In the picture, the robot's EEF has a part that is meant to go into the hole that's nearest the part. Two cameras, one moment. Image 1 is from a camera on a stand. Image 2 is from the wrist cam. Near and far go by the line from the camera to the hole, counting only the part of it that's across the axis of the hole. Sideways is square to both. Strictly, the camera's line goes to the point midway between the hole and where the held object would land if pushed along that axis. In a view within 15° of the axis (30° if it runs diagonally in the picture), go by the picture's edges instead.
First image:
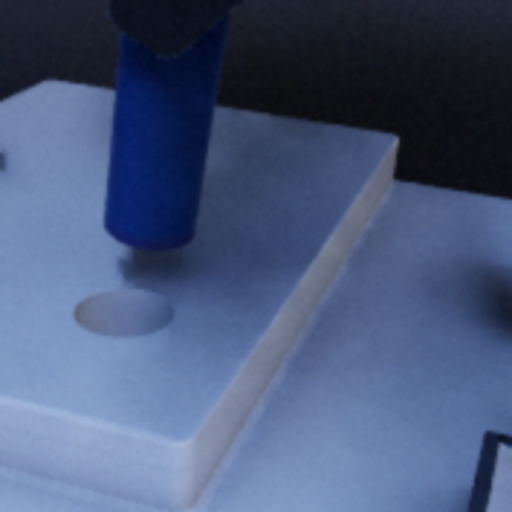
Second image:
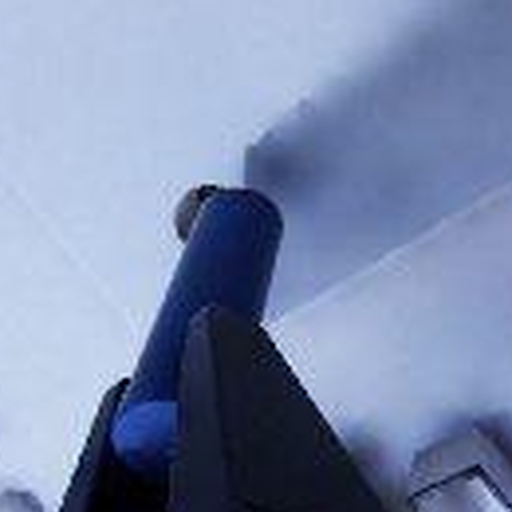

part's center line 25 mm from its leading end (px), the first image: (166, 90)
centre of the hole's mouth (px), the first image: (124, 311)

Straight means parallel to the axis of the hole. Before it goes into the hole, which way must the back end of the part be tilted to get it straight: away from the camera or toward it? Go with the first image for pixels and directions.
The back end must be tilted 4.0° away from the camera.

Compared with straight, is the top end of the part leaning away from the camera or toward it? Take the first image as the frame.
Toward
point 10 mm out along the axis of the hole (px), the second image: (199, 249)

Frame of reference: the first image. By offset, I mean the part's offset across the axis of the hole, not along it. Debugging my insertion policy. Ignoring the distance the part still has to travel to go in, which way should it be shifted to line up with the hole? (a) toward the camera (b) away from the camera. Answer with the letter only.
a

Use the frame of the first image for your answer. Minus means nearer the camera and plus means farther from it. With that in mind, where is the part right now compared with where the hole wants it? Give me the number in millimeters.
+10 mm

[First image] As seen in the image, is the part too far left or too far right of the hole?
Too far right

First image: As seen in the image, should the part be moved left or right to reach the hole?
Left
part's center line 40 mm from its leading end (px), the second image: (187, 391)
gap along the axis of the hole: 11 mm
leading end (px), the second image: (241, 222)
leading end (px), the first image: (149, 229)
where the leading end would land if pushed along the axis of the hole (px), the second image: (255, 196)

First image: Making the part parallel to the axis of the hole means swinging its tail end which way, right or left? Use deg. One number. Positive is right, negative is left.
-6.5

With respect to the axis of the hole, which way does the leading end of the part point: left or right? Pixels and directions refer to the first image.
left
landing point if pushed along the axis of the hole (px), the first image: (149, 284)
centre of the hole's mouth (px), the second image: (214, 224)
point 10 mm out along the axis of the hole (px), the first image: (123, 258)

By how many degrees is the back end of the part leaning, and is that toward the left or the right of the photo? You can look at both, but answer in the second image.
6.6°, toward the right.

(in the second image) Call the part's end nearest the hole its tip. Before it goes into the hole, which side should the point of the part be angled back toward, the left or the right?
It should be angled back toward the right.

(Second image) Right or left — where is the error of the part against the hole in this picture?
Right
